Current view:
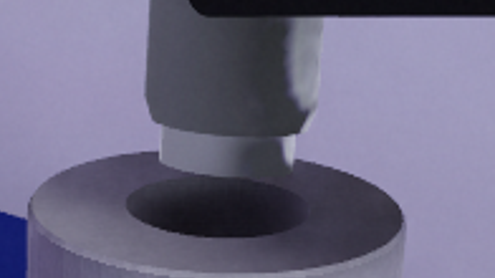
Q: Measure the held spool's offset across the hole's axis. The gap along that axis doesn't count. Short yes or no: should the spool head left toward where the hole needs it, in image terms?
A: Yes

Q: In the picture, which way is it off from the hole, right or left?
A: right

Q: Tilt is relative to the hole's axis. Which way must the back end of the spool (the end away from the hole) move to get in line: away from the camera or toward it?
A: Toward it

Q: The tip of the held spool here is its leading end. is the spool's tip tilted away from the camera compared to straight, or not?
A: no

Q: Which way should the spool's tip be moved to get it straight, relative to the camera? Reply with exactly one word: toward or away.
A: away
